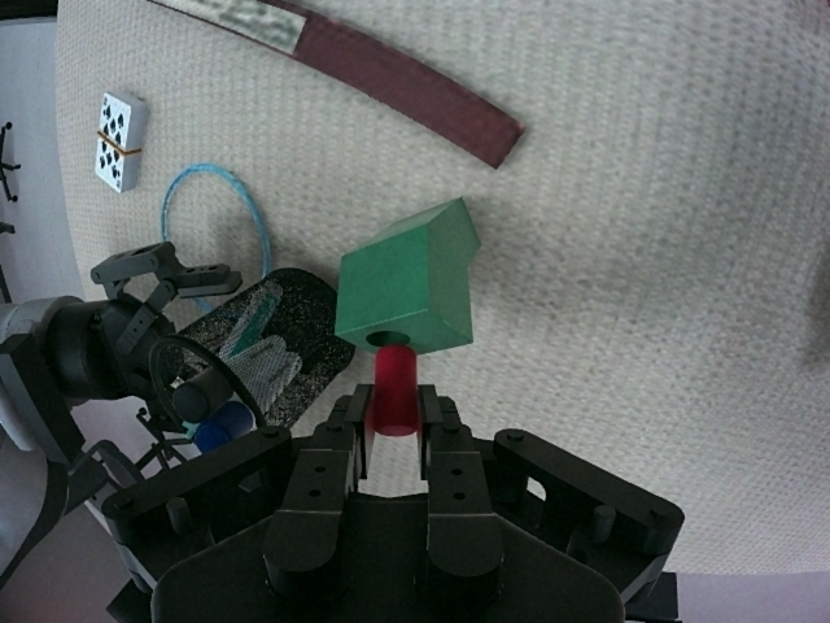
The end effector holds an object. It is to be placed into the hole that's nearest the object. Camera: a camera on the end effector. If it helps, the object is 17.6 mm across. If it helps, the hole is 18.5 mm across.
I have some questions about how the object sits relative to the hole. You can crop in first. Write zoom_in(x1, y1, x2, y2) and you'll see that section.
zoom_in(310, 280, 460, 430)
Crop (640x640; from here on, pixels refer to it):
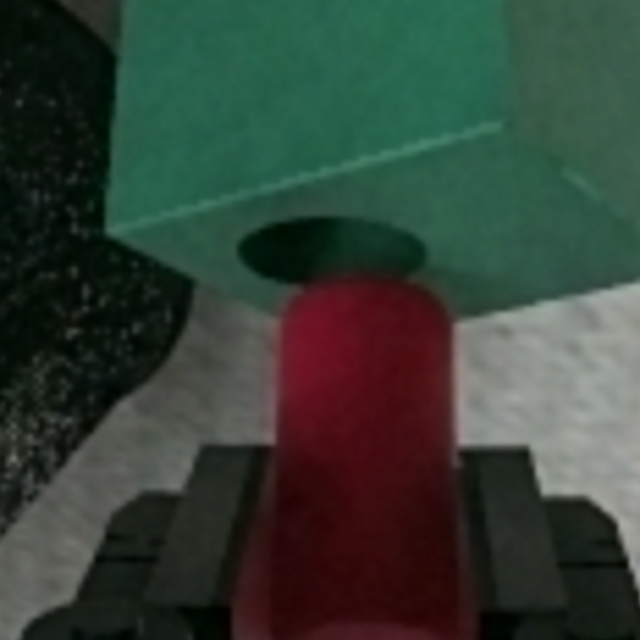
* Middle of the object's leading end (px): (366, 313)
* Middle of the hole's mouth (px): (332, 254)
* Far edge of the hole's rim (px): (332, 289)
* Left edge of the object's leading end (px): (279, 311)
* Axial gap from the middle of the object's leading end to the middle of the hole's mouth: 3.0 mm
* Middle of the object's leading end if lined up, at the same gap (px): (331, 283)
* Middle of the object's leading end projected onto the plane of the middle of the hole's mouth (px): (366, 285)

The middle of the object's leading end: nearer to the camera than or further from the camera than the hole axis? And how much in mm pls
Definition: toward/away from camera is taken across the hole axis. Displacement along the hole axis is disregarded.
8.0 mm further

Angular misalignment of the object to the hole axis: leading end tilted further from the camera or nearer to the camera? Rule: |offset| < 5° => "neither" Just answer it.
Further
